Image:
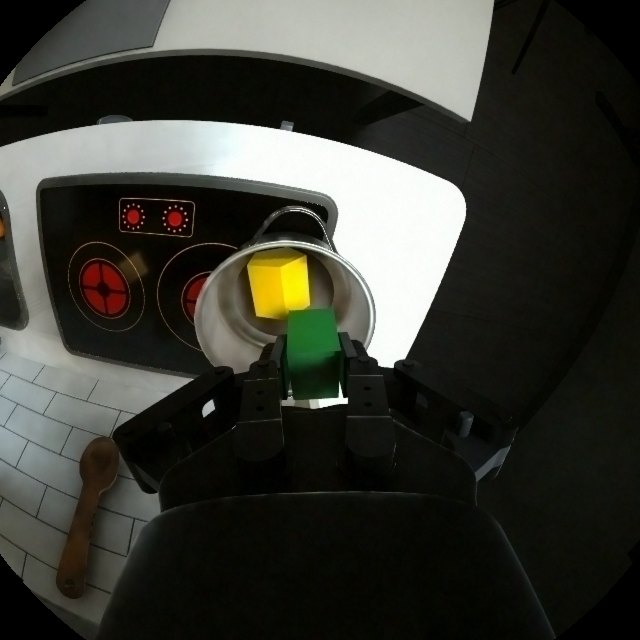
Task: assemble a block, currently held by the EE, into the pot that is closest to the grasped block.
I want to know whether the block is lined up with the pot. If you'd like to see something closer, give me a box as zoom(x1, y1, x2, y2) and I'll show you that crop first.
zoom(110, 130, 460, 480)
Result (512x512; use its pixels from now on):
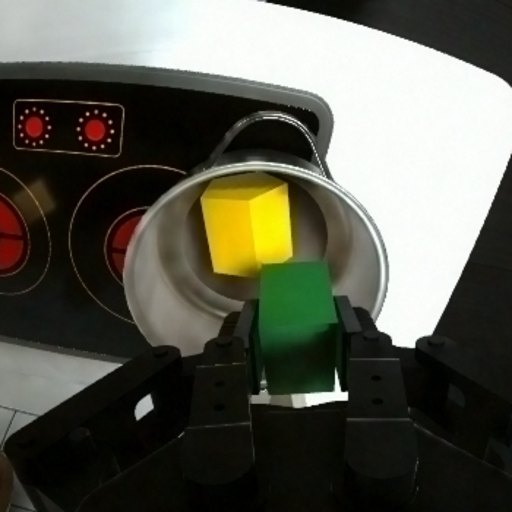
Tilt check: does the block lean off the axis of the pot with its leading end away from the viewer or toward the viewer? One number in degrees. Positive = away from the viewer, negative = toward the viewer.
-3.5
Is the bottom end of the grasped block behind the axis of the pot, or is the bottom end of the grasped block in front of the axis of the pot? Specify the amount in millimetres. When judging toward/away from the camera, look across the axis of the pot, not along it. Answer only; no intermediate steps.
In front, 1.2 mm
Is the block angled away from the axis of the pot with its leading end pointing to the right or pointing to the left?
Right
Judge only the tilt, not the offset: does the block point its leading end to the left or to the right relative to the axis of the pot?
Right
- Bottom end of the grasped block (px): (295, 298)
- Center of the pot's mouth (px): (257, 295)
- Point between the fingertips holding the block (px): (297, 326)
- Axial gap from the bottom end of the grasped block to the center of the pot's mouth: 7.2 mm
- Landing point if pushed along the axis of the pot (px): (294, 289)
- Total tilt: 5.3 deg
